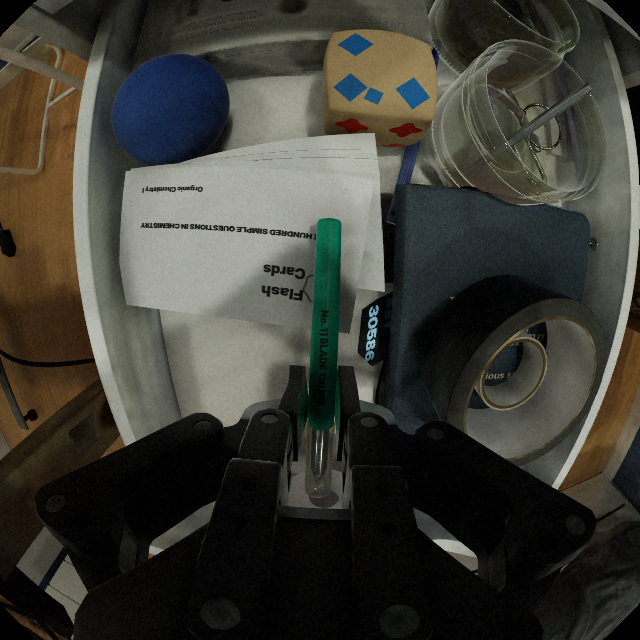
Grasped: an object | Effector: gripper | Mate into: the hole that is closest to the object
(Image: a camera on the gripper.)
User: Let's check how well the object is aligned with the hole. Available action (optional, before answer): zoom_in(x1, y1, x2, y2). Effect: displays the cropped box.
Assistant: zoom_in(260, 420, 370, 530)
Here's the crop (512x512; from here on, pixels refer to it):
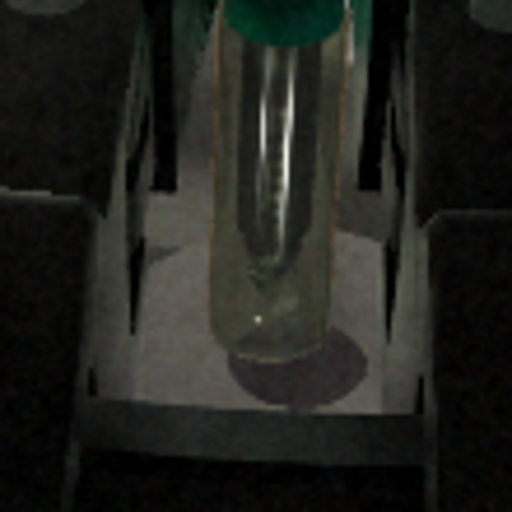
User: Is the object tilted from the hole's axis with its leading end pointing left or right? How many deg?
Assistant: Right, 1 degree
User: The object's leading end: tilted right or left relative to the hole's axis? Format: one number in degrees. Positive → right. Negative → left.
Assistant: 1
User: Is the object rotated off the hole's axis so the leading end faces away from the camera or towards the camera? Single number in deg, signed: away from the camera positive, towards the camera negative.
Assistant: -8
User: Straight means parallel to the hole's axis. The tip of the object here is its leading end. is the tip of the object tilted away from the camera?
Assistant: no
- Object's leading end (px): (267, 351)
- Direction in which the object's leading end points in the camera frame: [-0.04, 0.99, 0.16]
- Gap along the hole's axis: 3.8 mm
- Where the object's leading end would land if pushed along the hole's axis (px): (265, 371)
